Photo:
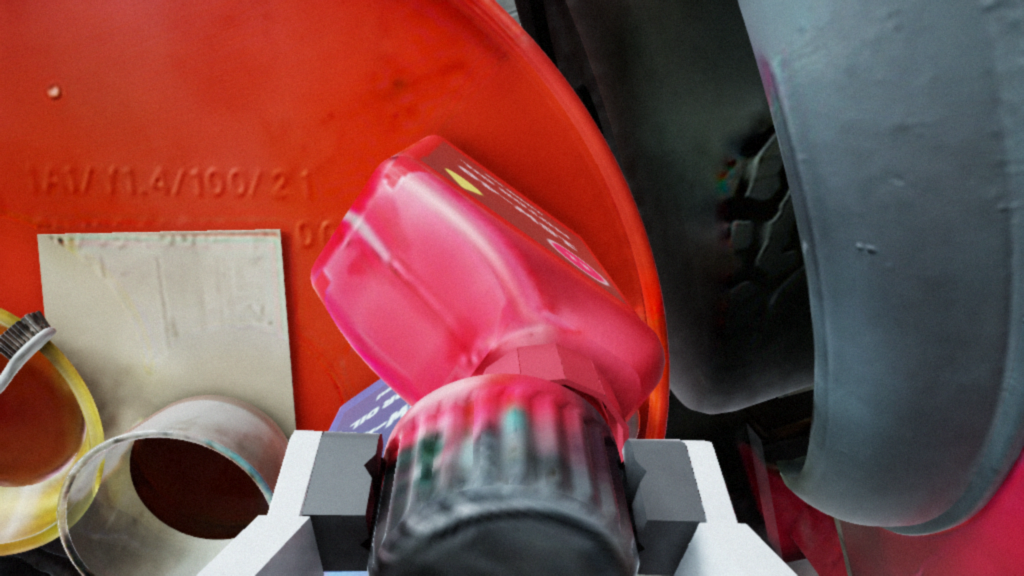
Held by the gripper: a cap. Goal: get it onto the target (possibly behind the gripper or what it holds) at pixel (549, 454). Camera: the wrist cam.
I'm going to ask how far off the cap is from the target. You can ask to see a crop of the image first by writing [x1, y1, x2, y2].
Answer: [240, 116, 700, 576]
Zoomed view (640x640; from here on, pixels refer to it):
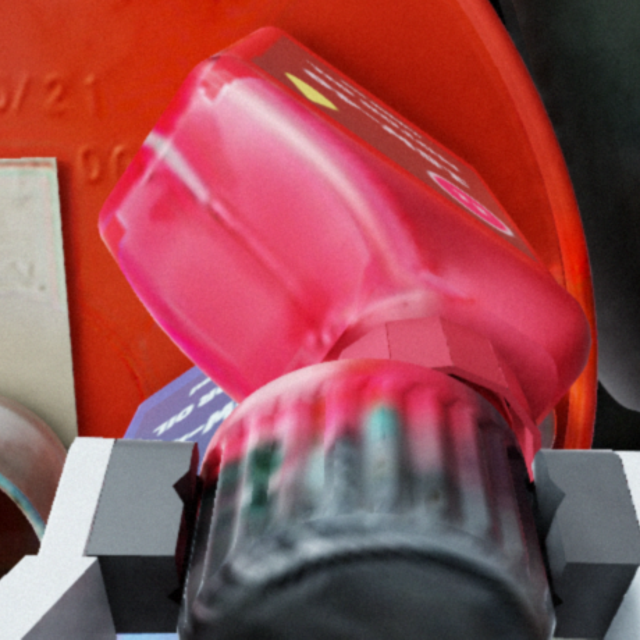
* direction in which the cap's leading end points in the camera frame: [-0.03, -0.42, 0.90]
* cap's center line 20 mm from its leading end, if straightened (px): [368, 594]
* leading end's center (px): [364, 497]
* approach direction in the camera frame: [-0.04, -0.28, 0.96]
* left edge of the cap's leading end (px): [201, 514]

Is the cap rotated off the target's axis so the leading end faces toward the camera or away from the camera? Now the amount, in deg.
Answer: toward, 9 deg
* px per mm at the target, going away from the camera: 5.3

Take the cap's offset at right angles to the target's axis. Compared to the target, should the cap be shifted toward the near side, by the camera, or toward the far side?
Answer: Toward the far side, 13.4 mm.
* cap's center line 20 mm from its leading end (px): [366, 616]
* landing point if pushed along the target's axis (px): [359, 406]
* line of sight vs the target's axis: 31 deg
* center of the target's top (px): [431, 470]

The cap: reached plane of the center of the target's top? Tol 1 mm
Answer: no
